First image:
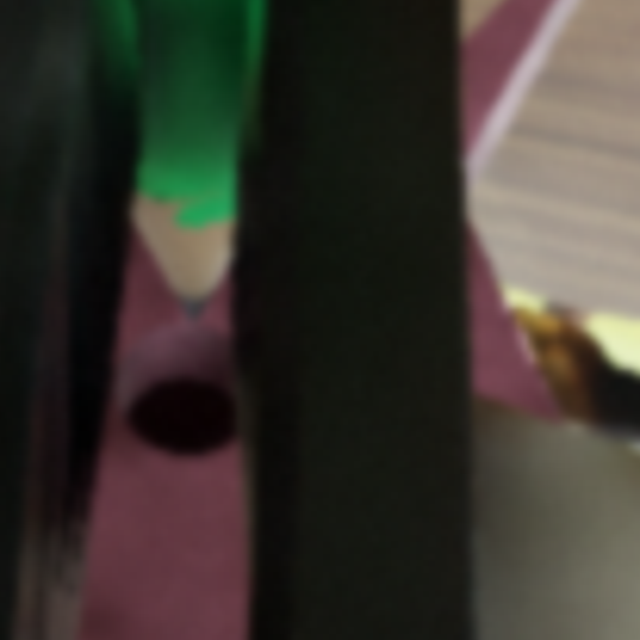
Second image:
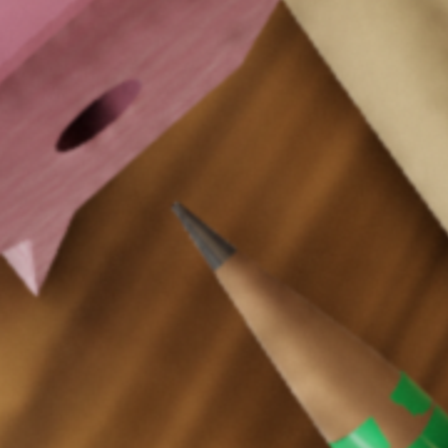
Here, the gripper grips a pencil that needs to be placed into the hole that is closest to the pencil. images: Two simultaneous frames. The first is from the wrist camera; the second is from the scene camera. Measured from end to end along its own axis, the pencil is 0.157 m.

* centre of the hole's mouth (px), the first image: (186, 388)
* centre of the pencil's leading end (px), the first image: (193, 318)
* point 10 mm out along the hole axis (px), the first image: (187, 341)
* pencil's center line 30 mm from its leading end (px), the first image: (187, 66)
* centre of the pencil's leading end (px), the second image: (173, 203)
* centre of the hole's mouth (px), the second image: (99, 115)
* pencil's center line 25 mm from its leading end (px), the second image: (396, 437)
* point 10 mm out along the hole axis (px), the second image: (182, 215)
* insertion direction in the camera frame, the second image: [-0.66, -0.75, 0.05]
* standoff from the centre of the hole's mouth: 8.6 mm
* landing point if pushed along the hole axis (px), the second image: (104, 119)
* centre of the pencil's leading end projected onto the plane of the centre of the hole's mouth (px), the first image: (192, 359)
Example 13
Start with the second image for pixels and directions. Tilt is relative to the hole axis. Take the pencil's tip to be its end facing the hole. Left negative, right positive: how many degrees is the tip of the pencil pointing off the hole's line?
-2°
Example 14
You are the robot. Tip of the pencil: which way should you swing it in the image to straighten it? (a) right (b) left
a
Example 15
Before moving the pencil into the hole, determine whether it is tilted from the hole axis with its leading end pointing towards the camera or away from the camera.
towards
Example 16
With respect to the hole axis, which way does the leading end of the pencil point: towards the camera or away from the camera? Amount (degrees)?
towards, 4°
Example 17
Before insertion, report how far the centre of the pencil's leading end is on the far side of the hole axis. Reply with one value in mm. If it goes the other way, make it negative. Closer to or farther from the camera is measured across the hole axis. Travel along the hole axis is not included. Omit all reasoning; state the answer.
+1.9
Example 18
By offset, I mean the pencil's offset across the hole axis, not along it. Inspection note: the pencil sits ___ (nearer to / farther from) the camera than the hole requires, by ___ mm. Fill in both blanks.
Farther from, 1.9 mm
